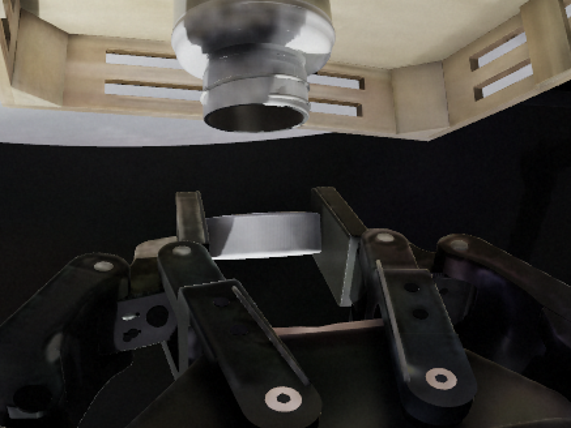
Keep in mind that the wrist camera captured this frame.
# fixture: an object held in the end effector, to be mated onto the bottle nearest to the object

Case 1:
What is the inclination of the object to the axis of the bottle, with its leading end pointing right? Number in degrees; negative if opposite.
-3

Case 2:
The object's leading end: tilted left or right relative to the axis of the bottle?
left

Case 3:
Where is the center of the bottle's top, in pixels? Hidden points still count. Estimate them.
[256, 119]

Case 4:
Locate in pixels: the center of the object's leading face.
[257, 219]

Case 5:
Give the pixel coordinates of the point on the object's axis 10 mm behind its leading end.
[258, 251]

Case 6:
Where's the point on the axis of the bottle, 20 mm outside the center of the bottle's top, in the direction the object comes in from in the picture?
[257, 180]

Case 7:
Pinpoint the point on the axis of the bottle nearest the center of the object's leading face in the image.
[257, 220]

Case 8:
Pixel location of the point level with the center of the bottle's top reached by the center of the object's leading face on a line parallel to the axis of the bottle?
[255, 117]

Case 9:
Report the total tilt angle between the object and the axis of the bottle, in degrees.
3°
